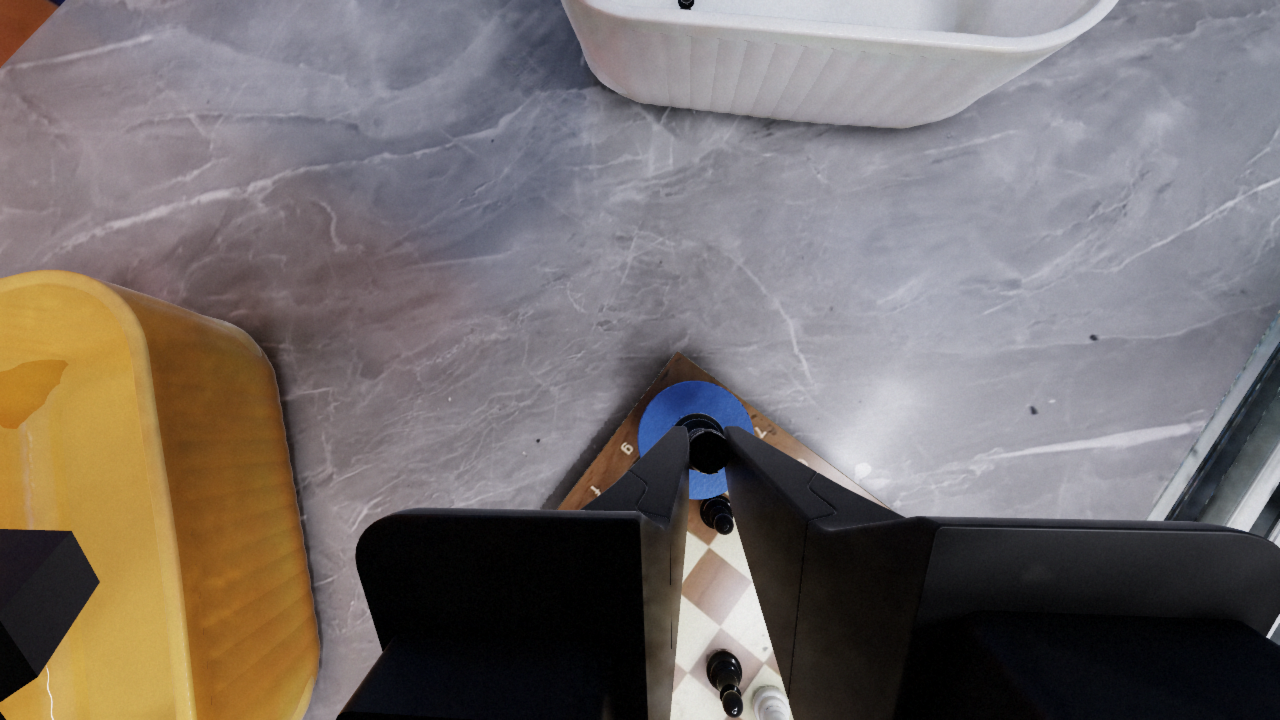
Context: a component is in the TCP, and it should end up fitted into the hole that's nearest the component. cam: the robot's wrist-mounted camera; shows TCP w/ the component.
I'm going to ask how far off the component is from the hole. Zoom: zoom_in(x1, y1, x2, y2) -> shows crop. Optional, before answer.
zoom_in(650, 370, 790, 510)
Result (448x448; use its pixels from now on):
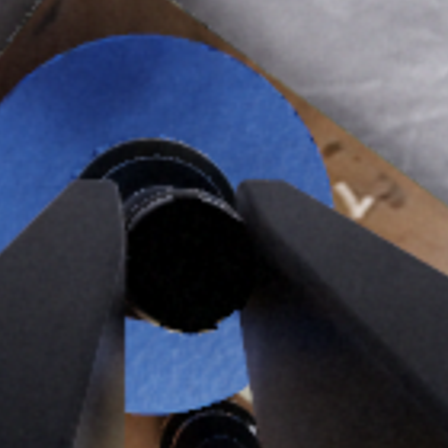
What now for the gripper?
Shift the component 2.3 mm right and 1.9 mm down in the image. Then push it straight in.
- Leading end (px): (150, 227)
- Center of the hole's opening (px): (146, 221)
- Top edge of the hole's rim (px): (145, 134)
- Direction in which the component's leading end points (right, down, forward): [0.04, 0.11, 0.99]
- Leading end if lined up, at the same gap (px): (173, 246)
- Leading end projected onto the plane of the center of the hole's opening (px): (127, 205)
